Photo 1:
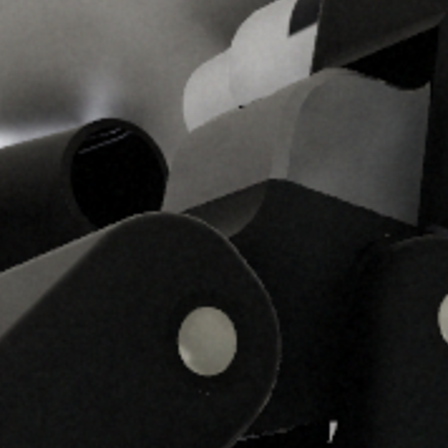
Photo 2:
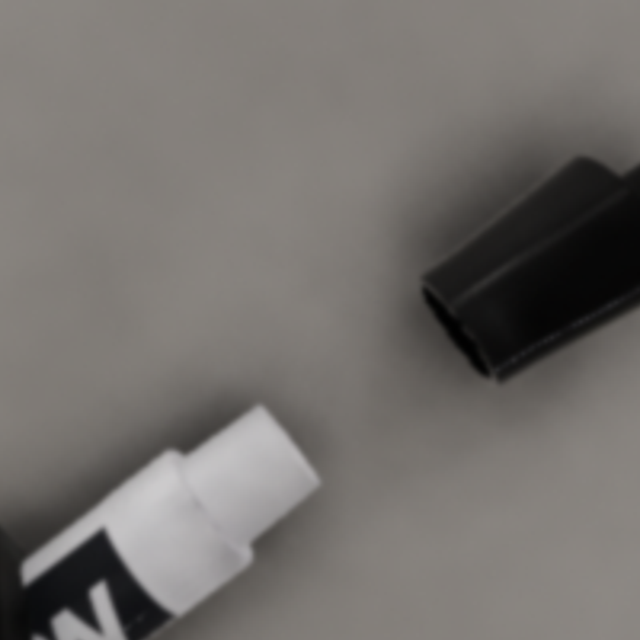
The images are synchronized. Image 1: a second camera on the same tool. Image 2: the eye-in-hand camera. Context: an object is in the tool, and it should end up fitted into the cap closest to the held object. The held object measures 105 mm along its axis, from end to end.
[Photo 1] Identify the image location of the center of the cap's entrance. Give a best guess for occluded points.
x=118, y=180

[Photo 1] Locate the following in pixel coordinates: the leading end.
x=229, y=111

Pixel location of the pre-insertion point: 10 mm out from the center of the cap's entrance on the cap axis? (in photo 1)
x=166, y=162

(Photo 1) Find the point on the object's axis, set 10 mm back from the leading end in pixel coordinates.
x=281, y=88

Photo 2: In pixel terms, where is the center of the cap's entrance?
x=455, y=332

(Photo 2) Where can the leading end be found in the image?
x=289, y=444

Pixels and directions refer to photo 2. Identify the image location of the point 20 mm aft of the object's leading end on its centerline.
x=161, y=541

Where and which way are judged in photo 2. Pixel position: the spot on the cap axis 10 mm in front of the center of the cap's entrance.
x=383, y=379

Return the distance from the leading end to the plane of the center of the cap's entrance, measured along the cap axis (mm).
23.7

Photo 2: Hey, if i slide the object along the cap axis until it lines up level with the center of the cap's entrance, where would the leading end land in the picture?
x=453, y=335

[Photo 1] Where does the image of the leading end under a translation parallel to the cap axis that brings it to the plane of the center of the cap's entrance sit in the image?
x=110, y=157

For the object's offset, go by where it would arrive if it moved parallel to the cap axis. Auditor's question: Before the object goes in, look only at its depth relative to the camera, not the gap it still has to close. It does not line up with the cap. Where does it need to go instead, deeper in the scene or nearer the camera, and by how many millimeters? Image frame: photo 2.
Nearer the camera, 2.9 mm
